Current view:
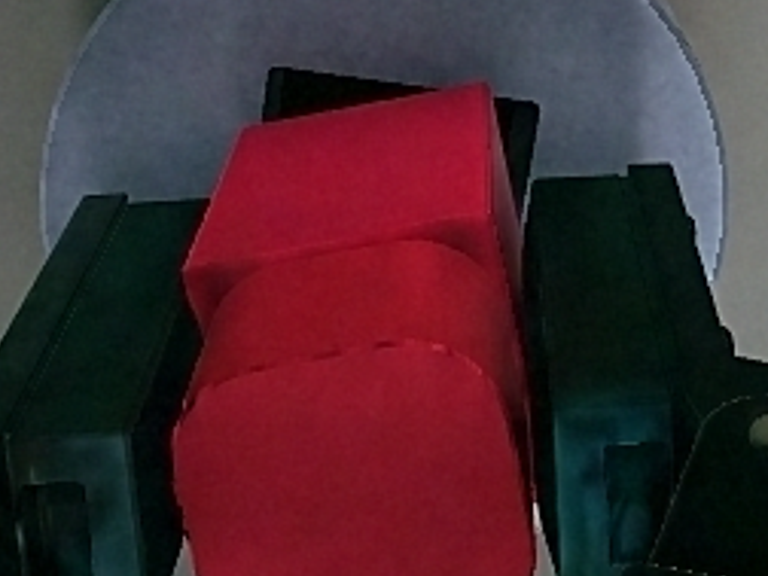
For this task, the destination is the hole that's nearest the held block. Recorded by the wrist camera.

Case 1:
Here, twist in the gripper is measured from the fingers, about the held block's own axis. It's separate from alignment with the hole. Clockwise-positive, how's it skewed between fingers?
-8°

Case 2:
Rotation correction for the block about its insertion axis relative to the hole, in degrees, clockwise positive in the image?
+20
